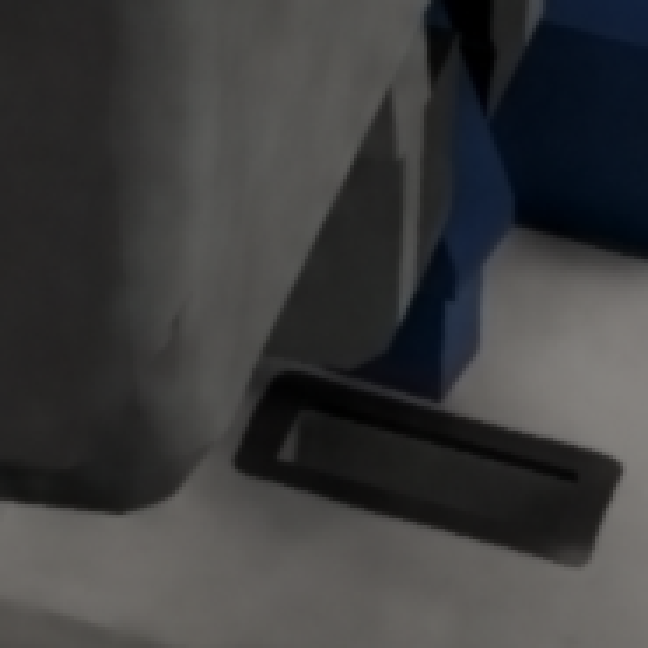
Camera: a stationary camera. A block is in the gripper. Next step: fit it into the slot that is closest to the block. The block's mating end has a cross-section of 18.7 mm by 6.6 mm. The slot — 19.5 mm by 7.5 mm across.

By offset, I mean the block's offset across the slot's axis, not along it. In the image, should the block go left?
No

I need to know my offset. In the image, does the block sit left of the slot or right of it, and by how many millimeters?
Left of it, 7.7 mm

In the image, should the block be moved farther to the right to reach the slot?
Yes

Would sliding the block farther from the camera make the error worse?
Yes

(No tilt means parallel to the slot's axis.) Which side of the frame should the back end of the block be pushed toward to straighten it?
Right

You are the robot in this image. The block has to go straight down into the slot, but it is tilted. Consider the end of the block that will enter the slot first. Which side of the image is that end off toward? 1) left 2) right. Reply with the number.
2

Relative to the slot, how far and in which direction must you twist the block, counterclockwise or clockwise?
Twist it 8° counterclockwise.
